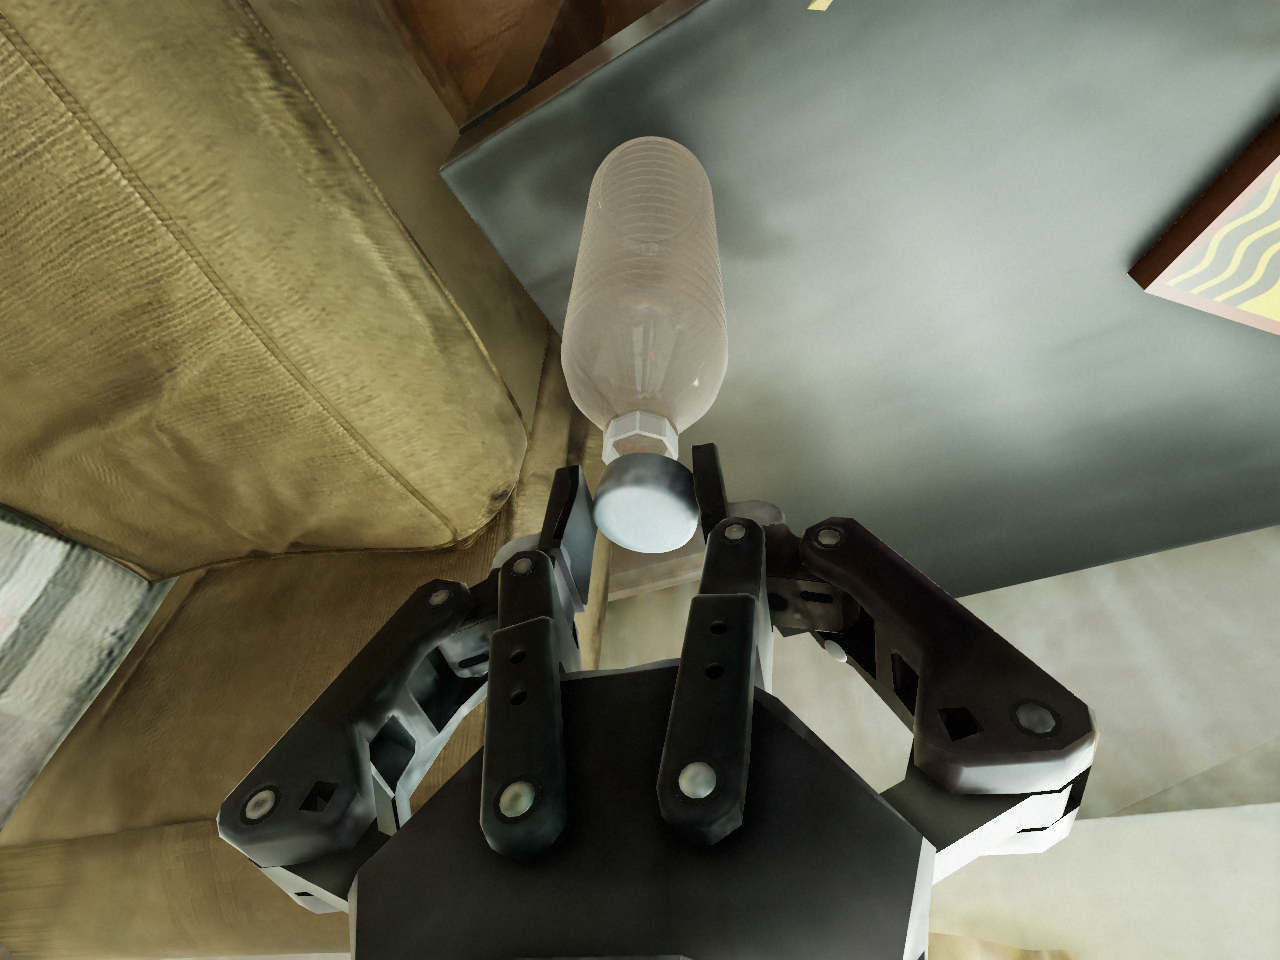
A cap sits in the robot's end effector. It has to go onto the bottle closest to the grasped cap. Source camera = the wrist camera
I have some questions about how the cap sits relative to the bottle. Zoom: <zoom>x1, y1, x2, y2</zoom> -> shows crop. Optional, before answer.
<zoom>580, 330, 790, 540</zoom>
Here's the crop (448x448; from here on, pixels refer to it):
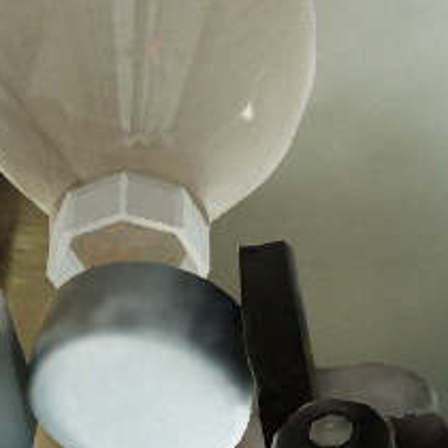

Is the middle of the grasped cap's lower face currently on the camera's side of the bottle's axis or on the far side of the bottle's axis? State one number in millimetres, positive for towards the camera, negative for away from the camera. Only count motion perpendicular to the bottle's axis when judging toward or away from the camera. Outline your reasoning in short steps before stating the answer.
Leading end at [150, 339], bottle at [127, 272]
Gap along the axis ≈ 19.9 mm
Pushed straight on, it lands at [151, 239]
Its miss has a component of 34.2 px towards the camera
Scale that way ≈ 4.77 px/mm
Offset = 34.2 / 4.77 = 7.2 mm
=> 7.2

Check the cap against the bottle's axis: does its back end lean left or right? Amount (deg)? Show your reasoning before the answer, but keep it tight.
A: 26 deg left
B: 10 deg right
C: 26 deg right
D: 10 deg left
Leading end at [150, 339]
10 mm back along its center line: [137, 393]
If it were straight, that would be at [149, 395]
The difference has a component of 12.5 px left
At about 7.55 px/mm, that's 12.5 / 7.55 = 1.7 mm
Its back end leans asin(1.7 / 10) = 10° that way, so its leading end points right
=> D

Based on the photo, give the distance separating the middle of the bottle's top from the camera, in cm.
20.3 cm

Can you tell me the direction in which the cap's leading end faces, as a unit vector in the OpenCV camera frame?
[0.19, -0.70, 0.69]

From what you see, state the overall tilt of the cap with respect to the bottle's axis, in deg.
10
